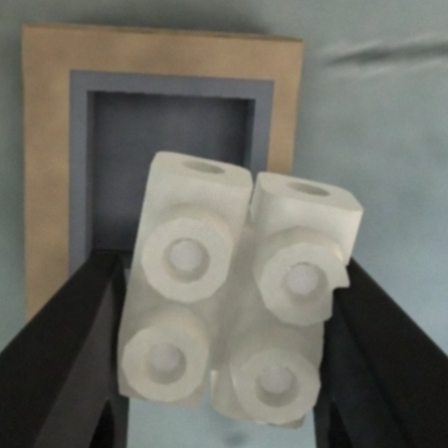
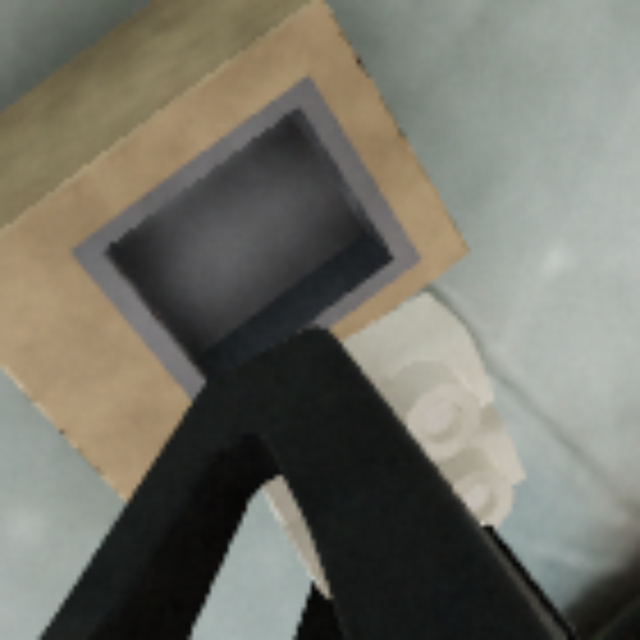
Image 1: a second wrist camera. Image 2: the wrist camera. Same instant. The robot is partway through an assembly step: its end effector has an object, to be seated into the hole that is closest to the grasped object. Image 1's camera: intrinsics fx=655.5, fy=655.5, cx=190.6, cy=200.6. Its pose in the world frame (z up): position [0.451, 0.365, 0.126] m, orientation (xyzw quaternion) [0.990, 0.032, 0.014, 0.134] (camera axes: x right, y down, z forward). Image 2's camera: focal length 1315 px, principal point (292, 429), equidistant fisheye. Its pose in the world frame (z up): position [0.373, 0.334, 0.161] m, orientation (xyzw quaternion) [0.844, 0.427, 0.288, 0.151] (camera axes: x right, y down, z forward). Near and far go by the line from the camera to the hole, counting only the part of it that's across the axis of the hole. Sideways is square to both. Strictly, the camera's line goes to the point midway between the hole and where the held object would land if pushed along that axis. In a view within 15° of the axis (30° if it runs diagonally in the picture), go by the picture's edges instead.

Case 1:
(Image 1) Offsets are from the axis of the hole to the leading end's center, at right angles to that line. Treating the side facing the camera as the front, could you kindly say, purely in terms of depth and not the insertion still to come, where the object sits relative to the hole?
Behind it
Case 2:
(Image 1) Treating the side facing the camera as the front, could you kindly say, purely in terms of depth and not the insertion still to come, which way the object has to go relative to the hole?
Toward the front
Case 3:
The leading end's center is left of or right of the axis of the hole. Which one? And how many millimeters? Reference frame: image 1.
7.1 mm right
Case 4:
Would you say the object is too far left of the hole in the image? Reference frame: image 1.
No
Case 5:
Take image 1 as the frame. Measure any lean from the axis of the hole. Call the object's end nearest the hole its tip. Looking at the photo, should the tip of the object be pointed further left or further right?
It should be pointed further left.
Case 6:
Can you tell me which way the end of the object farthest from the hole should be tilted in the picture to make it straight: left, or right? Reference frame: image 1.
Right
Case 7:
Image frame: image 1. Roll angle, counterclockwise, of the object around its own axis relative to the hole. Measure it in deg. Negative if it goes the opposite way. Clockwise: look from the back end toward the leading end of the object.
-8
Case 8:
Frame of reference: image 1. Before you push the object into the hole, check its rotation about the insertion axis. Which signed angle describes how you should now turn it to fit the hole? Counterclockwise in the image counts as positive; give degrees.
+8°
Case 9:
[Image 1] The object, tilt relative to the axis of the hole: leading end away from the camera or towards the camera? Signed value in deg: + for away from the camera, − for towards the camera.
1
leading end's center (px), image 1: (229, 269)
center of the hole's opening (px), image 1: (167, 185)
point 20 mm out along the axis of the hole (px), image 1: (165, 226)
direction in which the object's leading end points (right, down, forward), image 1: [0.04, -0.25, 0.97]
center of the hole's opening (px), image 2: (255, 254)
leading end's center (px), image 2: (355, 423)
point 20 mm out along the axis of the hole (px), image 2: (320, 331)
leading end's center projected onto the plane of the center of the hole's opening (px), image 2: (267, 313)
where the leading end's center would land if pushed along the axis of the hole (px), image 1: (216, 205)
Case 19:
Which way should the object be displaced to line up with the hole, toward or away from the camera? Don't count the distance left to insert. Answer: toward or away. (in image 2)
toward
